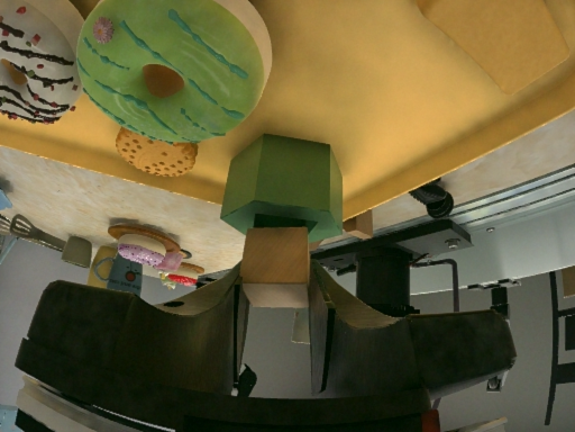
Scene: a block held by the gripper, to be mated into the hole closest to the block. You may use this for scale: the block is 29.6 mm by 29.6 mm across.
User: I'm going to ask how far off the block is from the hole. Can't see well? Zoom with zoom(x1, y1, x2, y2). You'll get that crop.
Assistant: zoom(220, 200, 360, 340)
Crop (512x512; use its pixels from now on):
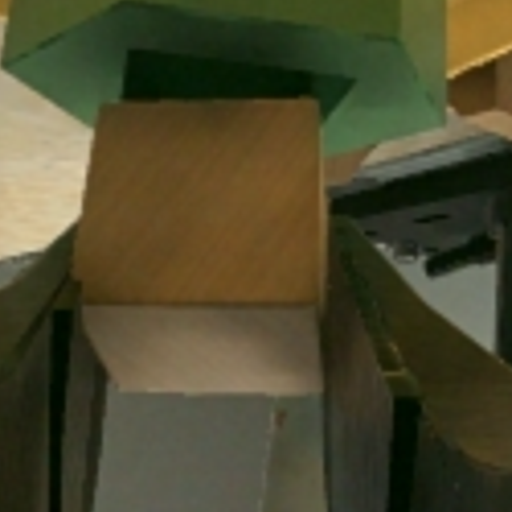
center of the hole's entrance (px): (227, 100)
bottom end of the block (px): (219, 161)
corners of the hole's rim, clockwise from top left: (127, 47), (359, 78), (308, 142), (117, 118)
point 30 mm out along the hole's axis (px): (210, 300)
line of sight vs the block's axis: 56 degrees
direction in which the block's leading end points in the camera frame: [0.05, -0.77, 0.64]
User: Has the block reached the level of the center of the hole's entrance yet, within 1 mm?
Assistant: no
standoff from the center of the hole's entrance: 10.7 mm
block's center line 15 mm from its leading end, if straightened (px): (210, 265)
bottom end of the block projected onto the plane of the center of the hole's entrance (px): (225, 89)
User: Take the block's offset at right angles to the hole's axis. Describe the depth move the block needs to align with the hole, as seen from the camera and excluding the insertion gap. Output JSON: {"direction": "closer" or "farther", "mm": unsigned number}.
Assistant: {"direction": "farther", "mm": 4.5}
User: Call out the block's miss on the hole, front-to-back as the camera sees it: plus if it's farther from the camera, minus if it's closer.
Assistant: -4.5 mm
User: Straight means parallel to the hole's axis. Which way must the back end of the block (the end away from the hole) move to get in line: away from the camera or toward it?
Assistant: Away from the camera
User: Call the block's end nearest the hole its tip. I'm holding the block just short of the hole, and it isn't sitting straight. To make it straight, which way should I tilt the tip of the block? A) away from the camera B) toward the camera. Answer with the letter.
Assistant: B
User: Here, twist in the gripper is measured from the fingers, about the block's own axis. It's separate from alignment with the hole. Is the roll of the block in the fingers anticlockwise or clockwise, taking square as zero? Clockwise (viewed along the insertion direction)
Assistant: anticlockwise
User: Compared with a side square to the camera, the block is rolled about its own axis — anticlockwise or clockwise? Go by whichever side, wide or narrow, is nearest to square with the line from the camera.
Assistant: anticlockwise
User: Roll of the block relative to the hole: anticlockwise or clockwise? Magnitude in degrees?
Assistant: 16 degrees anticlockwise
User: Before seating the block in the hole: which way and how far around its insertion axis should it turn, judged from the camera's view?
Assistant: clockwise 16°
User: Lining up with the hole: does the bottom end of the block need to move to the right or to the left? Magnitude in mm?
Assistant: 0.5 mm right
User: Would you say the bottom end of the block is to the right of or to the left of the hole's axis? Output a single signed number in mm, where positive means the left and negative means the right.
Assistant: 0.5
